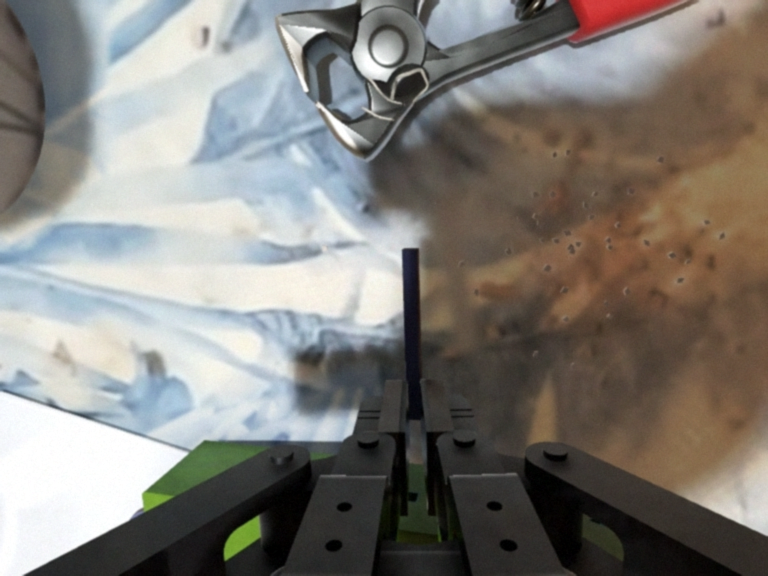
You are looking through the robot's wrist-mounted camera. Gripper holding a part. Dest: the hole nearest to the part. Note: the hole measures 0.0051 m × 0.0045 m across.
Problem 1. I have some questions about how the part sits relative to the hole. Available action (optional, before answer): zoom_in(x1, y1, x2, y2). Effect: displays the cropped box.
zoom_in(310, 336, 550, 576)
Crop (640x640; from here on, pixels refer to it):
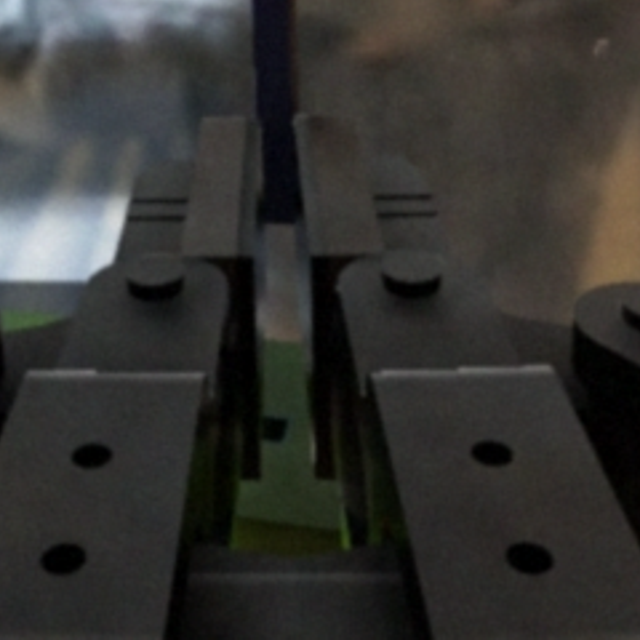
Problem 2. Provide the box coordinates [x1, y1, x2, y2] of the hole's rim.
[238, 413, 289, 442]
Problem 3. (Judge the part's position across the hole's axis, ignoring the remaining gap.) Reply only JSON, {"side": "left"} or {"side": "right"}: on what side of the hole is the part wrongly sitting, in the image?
{"side": "right"}
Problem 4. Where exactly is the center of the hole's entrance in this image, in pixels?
(264, 428)
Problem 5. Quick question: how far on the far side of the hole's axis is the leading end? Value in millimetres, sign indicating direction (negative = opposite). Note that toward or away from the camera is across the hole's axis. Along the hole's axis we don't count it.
+2.6
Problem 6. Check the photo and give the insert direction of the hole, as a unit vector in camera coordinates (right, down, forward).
[0.03, 0.98, 0.21]
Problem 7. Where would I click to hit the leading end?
(279, 218)
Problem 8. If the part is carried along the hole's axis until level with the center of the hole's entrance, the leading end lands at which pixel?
(282, 414)
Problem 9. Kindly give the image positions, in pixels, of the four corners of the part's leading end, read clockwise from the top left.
(263, 209), (300, 212), (295, 226), (257, 224)
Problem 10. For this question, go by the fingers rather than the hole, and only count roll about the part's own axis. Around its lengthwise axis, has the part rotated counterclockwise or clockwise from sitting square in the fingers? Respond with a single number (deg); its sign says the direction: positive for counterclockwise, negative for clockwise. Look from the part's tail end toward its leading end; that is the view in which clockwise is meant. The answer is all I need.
-11
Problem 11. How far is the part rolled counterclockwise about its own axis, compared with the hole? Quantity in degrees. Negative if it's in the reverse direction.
+1
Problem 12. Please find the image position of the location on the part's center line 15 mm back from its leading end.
(275, 94)
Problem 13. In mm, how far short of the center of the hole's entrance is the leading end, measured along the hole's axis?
25.3 mm
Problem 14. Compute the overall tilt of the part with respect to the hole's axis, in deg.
1
